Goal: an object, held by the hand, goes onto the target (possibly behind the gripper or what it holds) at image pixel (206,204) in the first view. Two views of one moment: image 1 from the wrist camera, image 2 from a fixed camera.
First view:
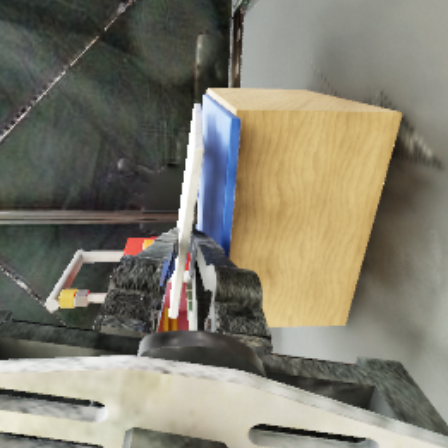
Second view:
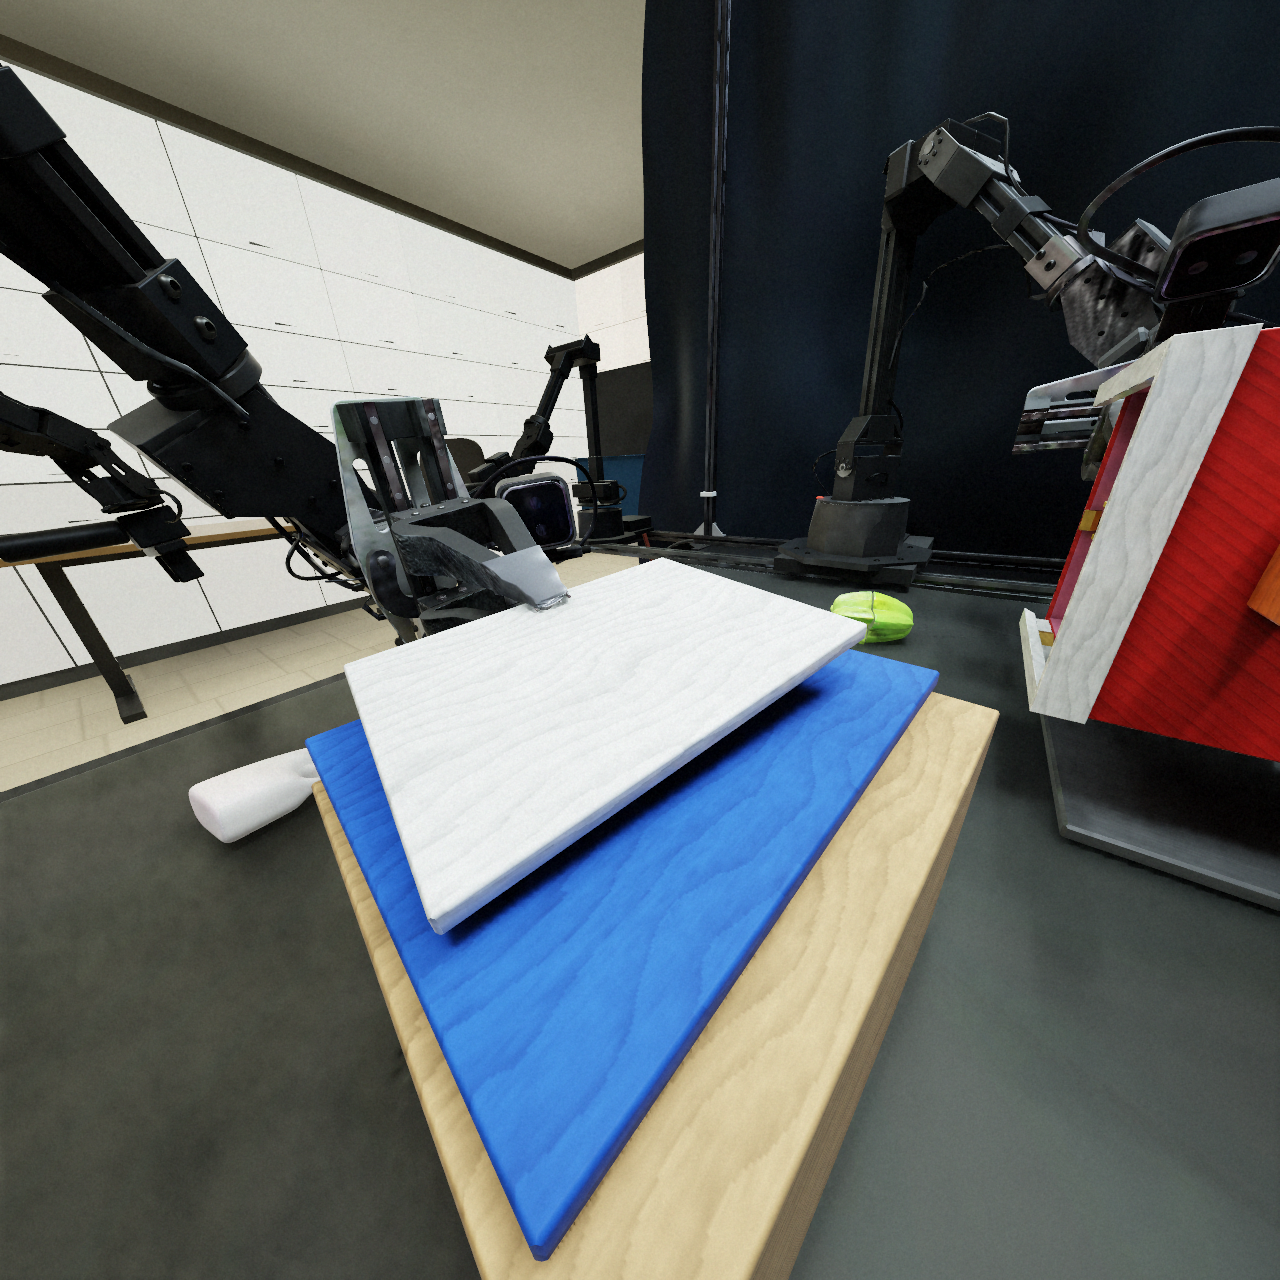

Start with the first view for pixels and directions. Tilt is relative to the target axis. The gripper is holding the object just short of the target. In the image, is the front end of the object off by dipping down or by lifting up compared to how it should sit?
down
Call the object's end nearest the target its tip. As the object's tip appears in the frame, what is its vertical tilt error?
Tip tilted down
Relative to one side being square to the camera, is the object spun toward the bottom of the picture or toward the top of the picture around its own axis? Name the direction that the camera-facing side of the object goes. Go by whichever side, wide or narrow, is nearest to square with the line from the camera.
Down
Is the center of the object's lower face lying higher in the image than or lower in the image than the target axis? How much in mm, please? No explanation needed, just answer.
Higher, 0.9 mm
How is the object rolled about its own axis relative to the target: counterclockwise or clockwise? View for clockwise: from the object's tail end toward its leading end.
Clockwise
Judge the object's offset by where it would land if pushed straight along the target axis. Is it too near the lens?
Yes
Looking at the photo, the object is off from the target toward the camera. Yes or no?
Yes
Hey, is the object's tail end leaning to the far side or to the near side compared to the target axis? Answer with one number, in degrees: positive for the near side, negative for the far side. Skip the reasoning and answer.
-1
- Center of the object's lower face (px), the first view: [190, 202]
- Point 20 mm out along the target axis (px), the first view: [182, 204]
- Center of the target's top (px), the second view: [645, 702]
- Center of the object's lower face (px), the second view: [607, 659]
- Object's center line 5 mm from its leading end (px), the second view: [606, 646]
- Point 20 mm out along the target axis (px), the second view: [642, 646]
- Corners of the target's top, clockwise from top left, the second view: [300, 738], [665, 602], [942, 670], [531, 1264]
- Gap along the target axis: 14.7 mm
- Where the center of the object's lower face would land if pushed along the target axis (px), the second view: [611, 699]
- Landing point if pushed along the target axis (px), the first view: [208, 202]
